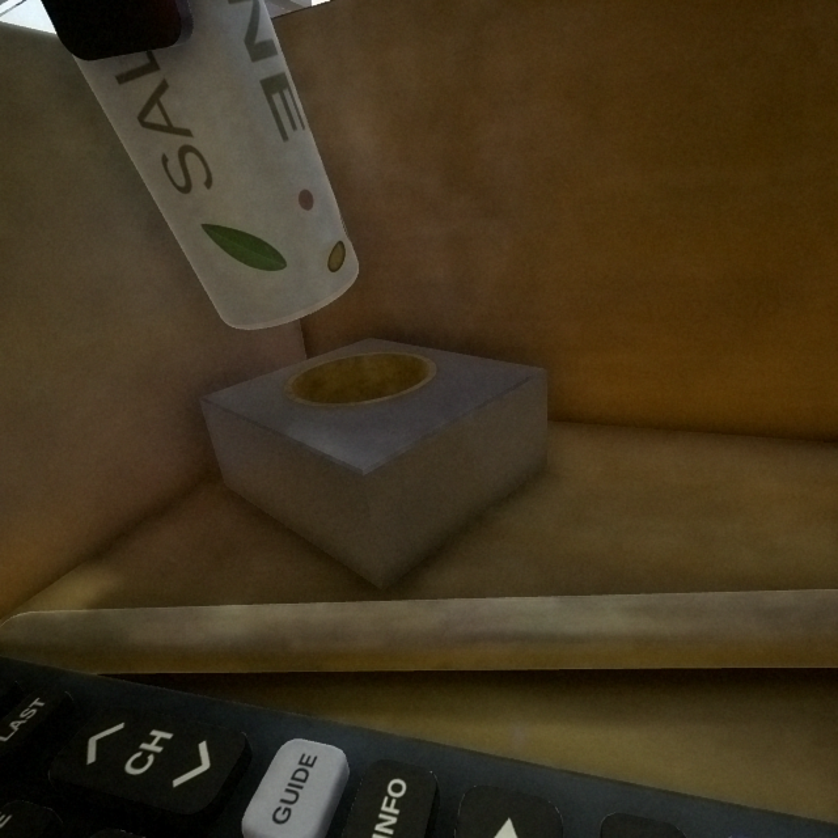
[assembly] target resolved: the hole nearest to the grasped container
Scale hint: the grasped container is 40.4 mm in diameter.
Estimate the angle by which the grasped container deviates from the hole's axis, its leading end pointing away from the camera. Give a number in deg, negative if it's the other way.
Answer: 11
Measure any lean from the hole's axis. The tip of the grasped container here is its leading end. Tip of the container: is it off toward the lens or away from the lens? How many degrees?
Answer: Away from the lens, 11°
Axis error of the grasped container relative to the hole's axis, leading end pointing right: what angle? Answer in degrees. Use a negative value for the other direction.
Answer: 12
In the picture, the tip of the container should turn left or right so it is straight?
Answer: left
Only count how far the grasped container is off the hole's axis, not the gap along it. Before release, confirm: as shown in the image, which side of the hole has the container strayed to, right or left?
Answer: Left
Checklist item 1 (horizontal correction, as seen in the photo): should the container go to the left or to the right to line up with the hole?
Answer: Right
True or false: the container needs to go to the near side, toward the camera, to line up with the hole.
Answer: True
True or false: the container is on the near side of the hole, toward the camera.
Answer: False
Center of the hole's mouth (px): (360, 375)
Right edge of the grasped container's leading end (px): (360, 270)
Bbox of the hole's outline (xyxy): [290, 353, 429, 403]
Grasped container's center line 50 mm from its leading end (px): (199, 89)
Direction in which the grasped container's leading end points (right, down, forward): [0.27, 0.76, 0.60]
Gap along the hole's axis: 25.2 mm
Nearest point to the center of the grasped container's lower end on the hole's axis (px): (346, 289)
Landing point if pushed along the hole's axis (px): (310, 378)
